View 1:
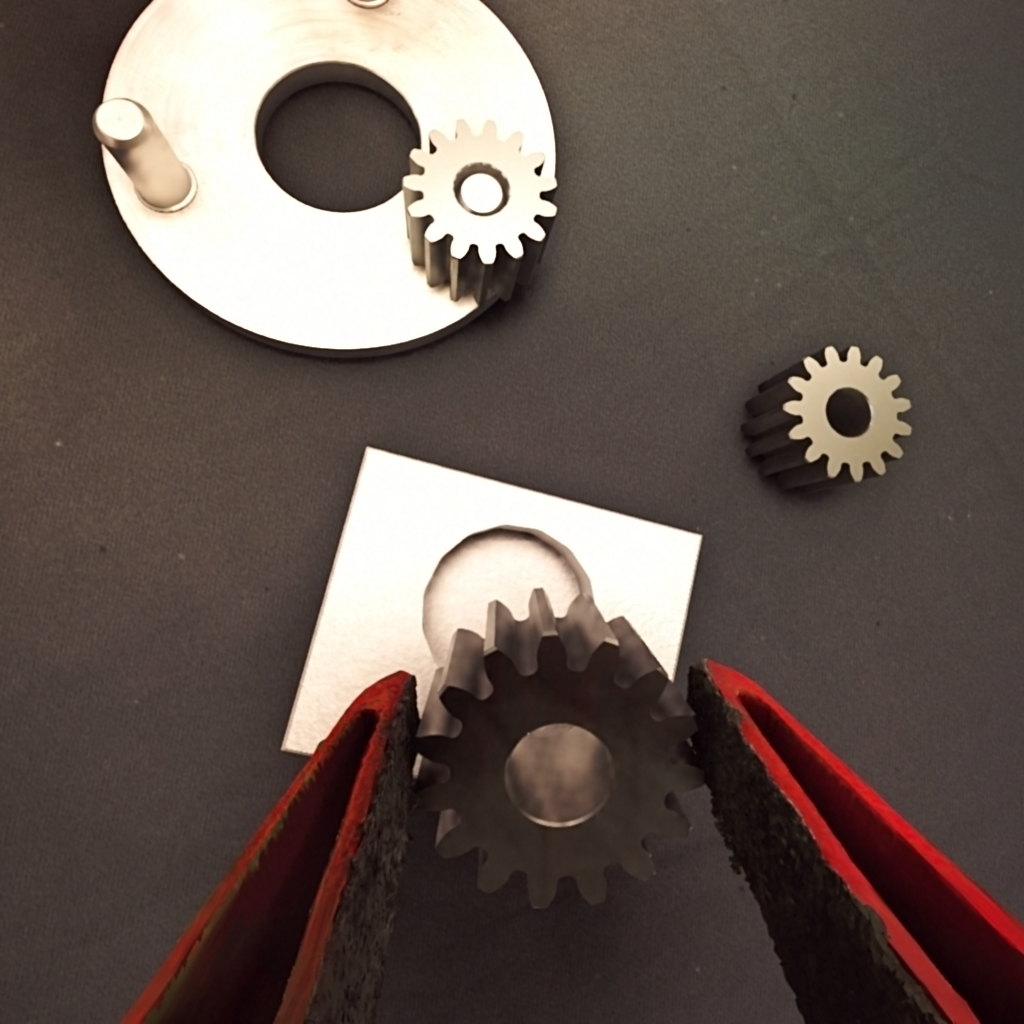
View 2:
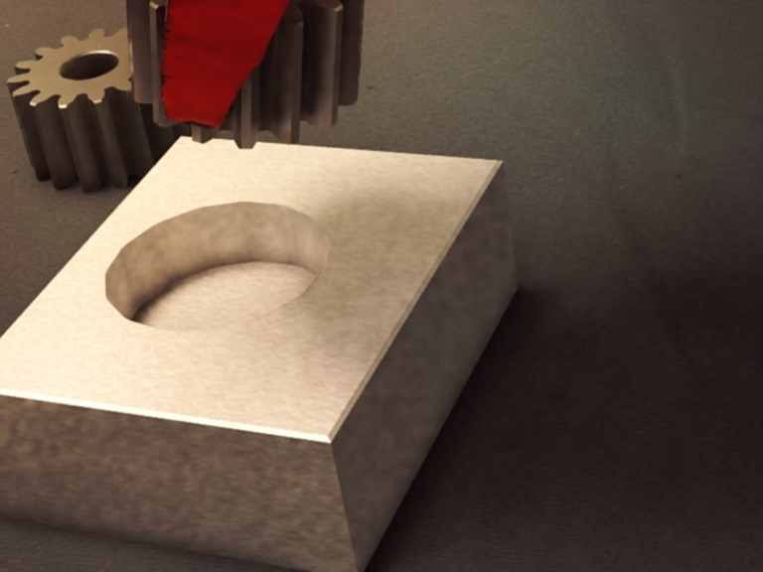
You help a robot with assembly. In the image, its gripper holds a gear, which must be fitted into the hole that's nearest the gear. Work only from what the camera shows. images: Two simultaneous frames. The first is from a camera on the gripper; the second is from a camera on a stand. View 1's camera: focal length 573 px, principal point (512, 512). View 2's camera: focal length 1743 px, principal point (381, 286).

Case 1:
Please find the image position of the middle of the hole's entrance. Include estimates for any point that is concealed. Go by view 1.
(510, 612)

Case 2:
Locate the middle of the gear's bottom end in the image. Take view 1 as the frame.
(545, 697)

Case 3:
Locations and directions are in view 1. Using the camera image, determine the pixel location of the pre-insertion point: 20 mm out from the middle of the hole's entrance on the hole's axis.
(522, 618)

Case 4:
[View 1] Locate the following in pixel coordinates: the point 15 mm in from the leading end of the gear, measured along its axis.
(553, 738)

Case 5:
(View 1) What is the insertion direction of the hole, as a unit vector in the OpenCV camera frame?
[-0.13, 0.10, 0.99]

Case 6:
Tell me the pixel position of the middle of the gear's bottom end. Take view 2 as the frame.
(245, 80)

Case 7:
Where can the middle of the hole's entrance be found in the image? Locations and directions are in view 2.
(216, 263)

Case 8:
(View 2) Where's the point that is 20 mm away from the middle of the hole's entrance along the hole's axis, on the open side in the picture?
(196, 176)

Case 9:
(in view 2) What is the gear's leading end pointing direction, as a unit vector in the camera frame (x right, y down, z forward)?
[-0.06, 0.74, 0.67]

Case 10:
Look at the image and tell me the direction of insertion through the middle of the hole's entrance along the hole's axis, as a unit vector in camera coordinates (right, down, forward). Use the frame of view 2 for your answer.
[0.14, 0.82, 0.56]

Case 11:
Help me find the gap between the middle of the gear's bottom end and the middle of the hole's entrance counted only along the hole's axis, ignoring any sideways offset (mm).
39.1

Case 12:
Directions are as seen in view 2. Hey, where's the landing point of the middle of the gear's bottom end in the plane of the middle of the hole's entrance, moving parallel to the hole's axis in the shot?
(282, 255)

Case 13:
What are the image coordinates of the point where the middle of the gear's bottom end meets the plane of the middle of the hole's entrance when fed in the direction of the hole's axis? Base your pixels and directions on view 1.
(516, 664)

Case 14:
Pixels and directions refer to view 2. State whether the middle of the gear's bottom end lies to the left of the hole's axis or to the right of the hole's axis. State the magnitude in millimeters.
12.9 mm right

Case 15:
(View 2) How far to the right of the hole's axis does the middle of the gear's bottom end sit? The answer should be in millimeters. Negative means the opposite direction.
12.9

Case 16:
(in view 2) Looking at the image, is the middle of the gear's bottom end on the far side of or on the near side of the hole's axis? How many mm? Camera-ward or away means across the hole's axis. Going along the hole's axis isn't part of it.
2.5 mm to the near side

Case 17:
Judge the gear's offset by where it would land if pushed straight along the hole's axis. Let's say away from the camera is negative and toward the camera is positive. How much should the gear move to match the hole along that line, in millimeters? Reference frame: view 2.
-2.5 mm

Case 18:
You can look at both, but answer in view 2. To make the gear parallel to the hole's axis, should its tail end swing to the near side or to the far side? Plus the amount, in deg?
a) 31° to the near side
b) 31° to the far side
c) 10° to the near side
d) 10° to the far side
d

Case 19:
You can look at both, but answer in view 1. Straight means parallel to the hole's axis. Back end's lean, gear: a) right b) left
b

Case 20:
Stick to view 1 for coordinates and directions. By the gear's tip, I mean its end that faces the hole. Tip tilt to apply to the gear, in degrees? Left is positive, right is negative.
+6°

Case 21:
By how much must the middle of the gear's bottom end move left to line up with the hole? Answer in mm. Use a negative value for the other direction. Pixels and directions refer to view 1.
1.6

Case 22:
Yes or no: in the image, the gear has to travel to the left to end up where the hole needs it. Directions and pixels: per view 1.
Yes
